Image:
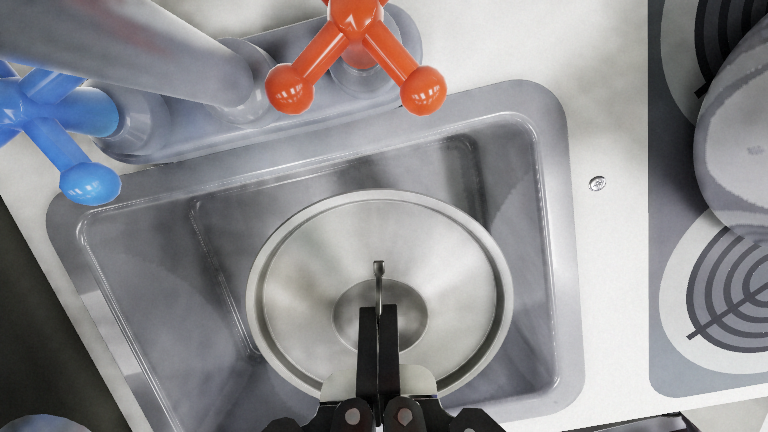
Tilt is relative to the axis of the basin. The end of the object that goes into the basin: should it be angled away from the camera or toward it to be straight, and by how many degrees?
Away from the camera, 6°

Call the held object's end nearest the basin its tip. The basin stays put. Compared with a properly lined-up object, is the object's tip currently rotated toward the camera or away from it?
The tip is rotated 6° toward the camera.

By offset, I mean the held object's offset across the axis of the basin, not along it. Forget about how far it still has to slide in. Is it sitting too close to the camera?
Yes

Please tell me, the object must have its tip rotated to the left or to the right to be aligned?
To the right.

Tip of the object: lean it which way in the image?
Right

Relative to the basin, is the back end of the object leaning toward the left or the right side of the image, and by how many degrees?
Toward the right side, 2 degrees

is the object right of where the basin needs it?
yes

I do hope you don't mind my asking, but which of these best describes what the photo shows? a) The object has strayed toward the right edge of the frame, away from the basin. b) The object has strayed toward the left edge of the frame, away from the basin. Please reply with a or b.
a
